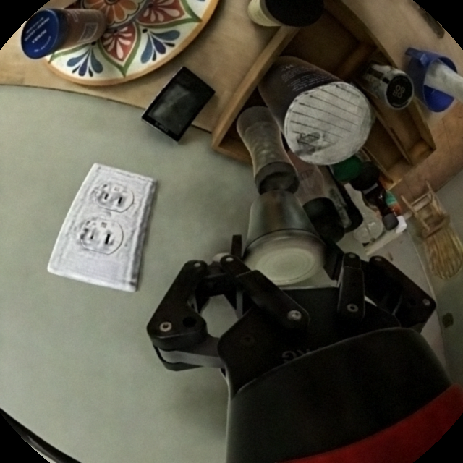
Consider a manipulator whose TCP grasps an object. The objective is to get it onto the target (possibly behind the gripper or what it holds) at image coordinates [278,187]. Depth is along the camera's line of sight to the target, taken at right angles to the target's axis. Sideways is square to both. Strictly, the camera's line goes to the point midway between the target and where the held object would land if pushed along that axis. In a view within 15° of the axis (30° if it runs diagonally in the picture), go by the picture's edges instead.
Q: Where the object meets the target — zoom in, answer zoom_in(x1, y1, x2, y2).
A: zoom_in(170, 150, 360, 340)
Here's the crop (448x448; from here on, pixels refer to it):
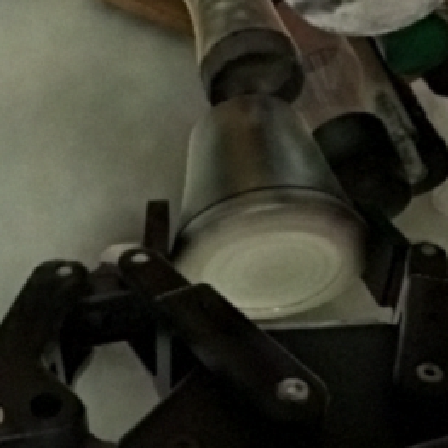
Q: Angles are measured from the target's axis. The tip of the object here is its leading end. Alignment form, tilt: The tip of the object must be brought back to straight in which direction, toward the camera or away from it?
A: The tip must be brought back 9.6° toward the camera.
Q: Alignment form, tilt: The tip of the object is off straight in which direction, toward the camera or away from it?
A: The tip is off straight by 9.6° away from the camera.
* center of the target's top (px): (256, 87)
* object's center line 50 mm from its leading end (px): (268, 246)
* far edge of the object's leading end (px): (260, 183)
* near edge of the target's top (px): (246, 50)
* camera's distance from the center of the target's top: 20.9 cm
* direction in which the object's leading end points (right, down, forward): [0.03, -0.74, 0.68]
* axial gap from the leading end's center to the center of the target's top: 29 mm
